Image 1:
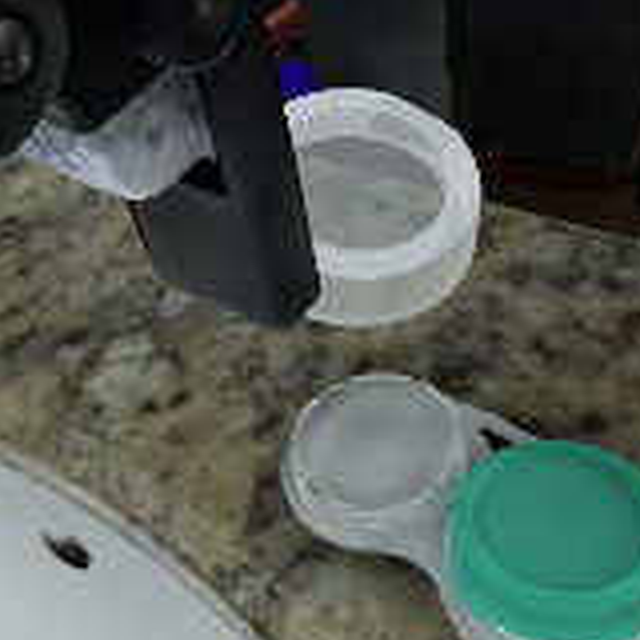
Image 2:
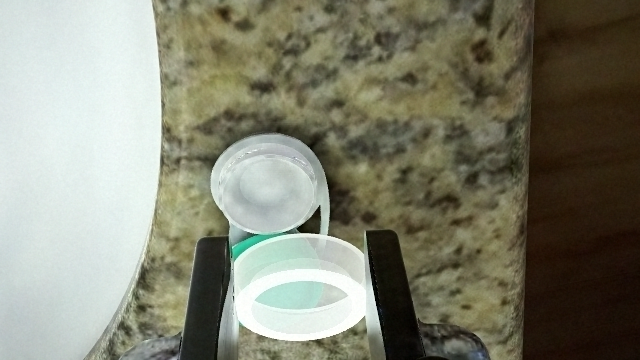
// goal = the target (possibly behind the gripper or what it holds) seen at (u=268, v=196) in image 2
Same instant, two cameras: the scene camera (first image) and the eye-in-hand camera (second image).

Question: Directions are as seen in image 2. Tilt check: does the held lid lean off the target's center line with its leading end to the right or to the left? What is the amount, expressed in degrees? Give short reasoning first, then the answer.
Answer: Leading end at [300, 275]
10 mm back along its center line: [302, 313]
If it were straight, that would be at [304, 306]
The difference has a component of 3.1 px to the left
At about 4.61 px/mm, that's 3.1 / 4.61 = 0.7 mm
Its back end leans asin(0.7 / 10) = 4° that way, so its leading end points to the right
Final answer: Right, 4°
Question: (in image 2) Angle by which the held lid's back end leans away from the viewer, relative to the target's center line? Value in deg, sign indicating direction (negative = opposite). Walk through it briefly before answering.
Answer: If it were straight, the held lid would be seen about 43° from end-on
It's seen about 56° from end-on
Its back end leans 56 - 43 = 13° away from the viewer, so its leading end points toward the viewer
Final answer: 13
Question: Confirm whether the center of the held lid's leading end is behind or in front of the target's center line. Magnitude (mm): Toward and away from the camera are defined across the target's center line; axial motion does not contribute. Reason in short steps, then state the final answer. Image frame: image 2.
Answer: Image 2: leading end at [300, 275], target at [268, 196]
Image 1: leading end at [353, 223], target at [376, 438]
Let g be the gap along the axis, d the offset away from image 2's camera, and s the offset to the right in image 2
s ≈ 5.7 mm
In image 2 it looks 18.4 mm out along the axis: 0.59 g + 0.81 d - 0.02 s = 18.4
In image 1 it looks 27.8 mm out along the axis: 0.6 g - 0.49 d + 0.63 s = 27.8
Solving: g = 37.0 mm, d = -4.1 mm
Final answer: In front, 4.1 mm
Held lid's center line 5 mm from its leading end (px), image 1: [355, 197]
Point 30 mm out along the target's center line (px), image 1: [359, 300]
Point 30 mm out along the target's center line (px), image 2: [275, 270]
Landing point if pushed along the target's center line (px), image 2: [288, 182]
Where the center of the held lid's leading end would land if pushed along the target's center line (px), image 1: [374, 403]
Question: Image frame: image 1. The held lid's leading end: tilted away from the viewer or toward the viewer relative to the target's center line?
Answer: Away
